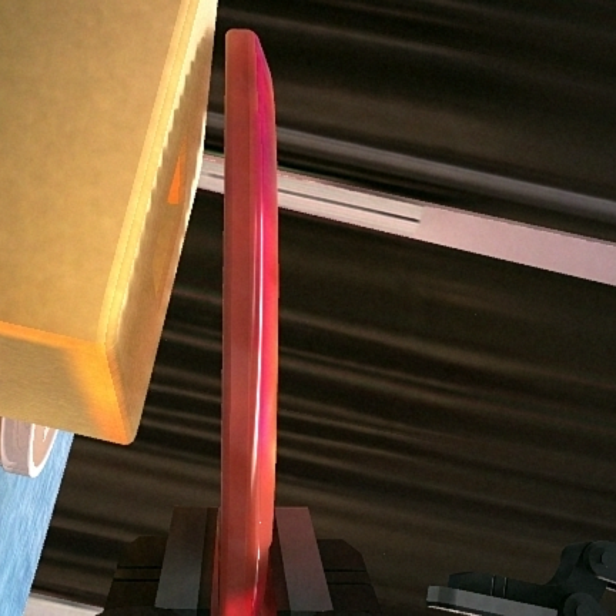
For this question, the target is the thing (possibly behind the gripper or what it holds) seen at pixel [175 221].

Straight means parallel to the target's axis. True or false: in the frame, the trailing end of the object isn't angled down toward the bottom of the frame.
True
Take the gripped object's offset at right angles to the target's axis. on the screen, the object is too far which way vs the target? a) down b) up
a
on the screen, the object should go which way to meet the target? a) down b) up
b
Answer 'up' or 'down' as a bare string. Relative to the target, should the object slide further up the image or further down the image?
up
